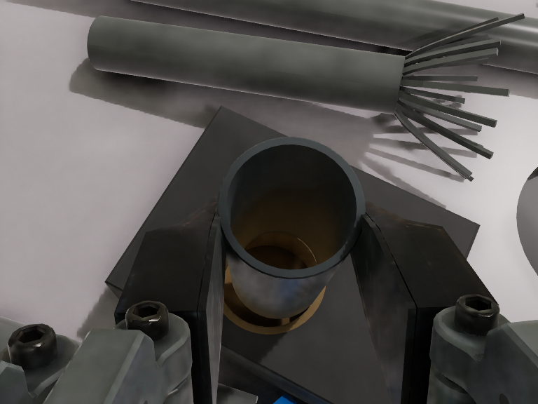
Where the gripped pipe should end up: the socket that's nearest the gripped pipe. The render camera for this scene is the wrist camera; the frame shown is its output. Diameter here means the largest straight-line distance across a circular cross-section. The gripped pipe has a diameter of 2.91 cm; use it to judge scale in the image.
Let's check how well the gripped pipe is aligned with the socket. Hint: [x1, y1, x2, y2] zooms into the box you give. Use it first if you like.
[200, 10, 490, 300]
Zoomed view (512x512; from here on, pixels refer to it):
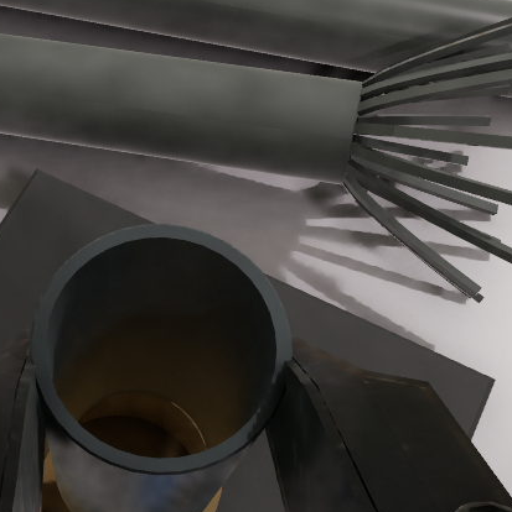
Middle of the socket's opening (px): (120, 470)
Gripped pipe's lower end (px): (136, 462)
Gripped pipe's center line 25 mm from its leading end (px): (142, 433)
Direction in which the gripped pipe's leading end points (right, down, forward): [-0.02, 0.29, 0.96]
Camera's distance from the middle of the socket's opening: 19.2 cm
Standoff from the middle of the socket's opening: 6.2 mm
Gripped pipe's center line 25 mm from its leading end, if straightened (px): (142, 414)
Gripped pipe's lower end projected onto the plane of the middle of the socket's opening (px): (135, 472)

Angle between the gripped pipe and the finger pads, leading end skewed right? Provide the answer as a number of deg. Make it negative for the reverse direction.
-1

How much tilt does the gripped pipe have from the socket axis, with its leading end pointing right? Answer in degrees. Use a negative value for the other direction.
-1

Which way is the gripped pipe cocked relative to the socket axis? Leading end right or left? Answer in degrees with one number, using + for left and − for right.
1

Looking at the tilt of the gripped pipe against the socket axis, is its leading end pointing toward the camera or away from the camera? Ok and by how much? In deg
Away, 7 degrees

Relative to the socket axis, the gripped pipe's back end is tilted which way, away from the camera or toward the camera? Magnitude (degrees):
Toward, 7 degrees
